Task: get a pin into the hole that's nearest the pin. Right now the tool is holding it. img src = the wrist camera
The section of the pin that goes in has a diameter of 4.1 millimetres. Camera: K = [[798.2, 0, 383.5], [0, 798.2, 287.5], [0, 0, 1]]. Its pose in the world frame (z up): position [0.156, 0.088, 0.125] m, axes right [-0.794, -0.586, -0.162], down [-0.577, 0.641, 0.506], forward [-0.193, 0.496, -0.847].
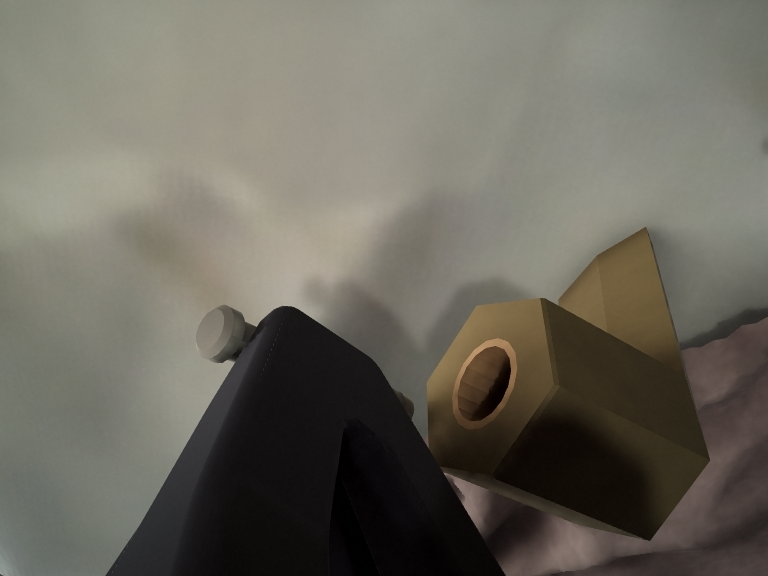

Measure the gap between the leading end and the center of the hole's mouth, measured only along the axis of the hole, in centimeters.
0.29 cm
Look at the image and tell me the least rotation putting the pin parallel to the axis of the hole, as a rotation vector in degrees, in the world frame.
[-3, 12, 11]
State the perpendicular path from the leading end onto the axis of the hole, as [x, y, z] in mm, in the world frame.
[-0.7, -11.0, 2.4]
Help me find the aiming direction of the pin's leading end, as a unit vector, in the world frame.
[-0.86, 0.19, -0.48]
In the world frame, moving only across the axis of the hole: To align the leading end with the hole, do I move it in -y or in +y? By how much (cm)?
-y, 1.10 cm
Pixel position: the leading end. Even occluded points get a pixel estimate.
(402, 411)
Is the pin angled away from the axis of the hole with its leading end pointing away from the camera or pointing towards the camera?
Away
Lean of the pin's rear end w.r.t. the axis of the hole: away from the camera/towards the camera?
Towards
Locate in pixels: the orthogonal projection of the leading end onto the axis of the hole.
(463, 374)
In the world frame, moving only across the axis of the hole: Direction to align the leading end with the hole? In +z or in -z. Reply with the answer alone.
+z
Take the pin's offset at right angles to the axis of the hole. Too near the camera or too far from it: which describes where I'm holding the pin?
Too far from it.
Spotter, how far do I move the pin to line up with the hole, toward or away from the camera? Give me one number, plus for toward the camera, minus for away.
+8.9 mm
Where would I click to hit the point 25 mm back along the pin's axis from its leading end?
(245, 344)
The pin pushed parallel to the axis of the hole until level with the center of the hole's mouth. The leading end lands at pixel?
(421, 419)
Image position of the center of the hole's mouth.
(483, 383)
